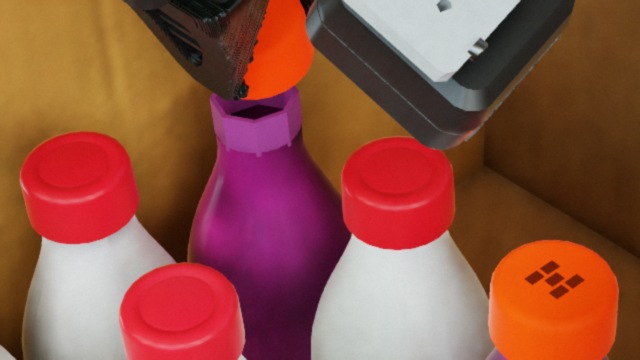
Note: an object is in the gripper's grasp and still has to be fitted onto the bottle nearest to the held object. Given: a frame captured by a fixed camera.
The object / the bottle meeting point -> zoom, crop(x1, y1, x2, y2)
crop(150, 0, 340, 190)
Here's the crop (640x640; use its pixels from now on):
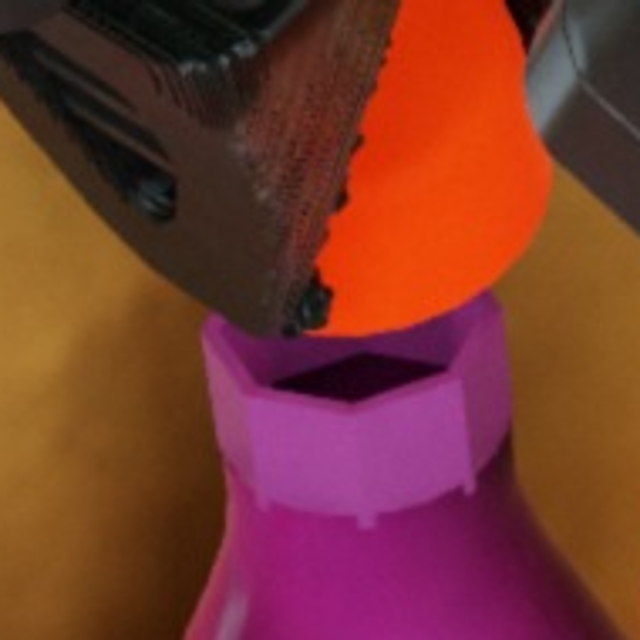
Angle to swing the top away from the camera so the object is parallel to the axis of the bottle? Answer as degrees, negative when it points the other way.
+12.0
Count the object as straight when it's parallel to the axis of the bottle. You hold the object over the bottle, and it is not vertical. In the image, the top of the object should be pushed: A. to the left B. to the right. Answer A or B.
B
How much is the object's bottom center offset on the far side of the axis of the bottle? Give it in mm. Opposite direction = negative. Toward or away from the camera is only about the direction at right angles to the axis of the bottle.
0
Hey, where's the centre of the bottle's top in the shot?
(351, 319)
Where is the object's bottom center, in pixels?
(368, 189)
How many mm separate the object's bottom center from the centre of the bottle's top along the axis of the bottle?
13 mm
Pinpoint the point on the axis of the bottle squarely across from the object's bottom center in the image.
(336, 194)
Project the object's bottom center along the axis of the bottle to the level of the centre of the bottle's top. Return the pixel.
(383, 314)
